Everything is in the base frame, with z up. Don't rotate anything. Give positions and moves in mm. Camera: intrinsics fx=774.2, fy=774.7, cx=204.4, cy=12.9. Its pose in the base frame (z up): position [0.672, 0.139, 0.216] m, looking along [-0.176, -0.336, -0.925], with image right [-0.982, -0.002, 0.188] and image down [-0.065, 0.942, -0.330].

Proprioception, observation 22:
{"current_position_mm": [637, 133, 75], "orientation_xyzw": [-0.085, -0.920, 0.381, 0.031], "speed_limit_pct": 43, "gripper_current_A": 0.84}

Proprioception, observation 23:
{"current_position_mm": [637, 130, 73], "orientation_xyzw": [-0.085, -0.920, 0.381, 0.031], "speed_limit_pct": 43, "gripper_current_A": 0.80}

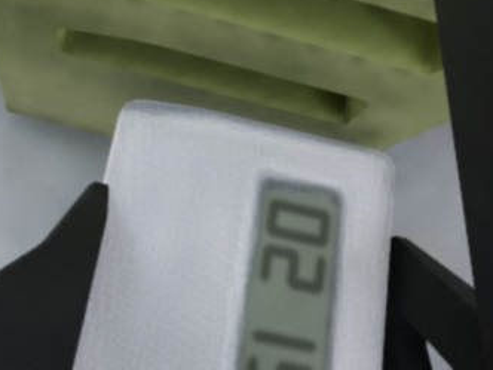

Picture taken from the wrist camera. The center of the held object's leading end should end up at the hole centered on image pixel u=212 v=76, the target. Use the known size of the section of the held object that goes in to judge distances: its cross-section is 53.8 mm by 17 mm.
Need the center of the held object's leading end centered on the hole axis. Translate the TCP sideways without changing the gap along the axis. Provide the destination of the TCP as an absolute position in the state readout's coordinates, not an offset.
[650, 127, 89]
